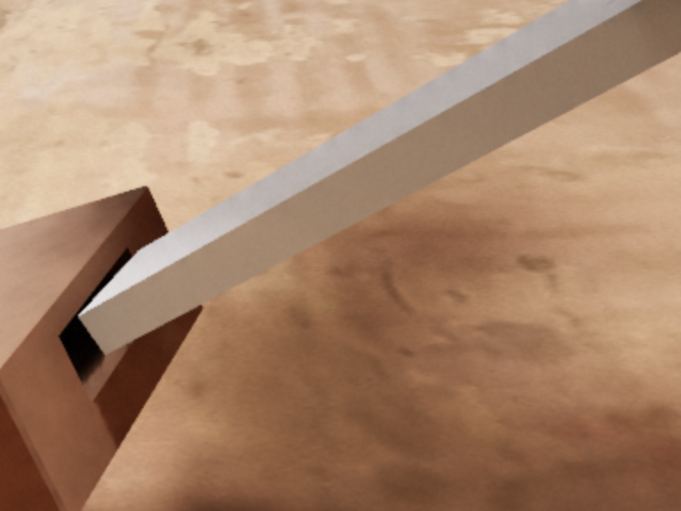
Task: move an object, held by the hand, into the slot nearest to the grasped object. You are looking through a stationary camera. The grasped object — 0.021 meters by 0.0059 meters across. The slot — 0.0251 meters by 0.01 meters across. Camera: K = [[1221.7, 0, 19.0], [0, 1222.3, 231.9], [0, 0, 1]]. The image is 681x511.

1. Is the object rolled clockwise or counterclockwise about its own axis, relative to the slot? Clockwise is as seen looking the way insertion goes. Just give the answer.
Clockwise
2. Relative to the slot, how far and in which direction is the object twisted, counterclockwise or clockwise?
It's twisted 4° clockwise.
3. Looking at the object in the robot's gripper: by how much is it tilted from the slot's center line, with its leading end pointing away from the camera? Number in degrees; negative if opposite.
+4
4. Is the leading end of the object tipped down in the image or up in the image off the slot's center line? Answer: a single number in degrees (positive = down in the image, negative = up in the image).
+13
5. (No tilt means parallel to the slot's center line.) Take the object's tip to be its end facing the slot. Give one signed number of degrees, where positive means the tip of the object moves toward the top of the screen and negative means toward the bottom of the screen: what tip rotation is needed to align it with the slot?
13
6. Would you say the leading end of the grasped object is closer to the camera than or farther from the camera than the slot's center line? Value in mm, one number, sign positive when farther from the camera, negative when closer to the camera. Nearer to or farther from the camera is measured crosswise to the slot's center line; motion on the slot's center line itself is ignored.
-2.3
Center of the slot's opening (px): x=110, y=320
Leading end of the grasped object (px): x=122, y=299
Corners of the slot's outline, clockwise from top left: x=127, y=246, x=155, y=307, x=91, y=403, x=58, y=335
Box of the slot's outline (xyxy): [58, 246, 155, 403]
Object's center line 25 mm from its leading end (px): x=278, y=213
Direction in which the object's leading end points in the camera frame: [-0.69, 0.44, 0.57]
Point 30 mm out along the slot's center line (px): x=321, y=270
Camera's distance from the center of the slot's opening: 16.4 cm
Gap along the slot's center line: 3.9 mm
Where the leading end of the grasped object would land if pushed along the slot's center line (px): x=98, y=306
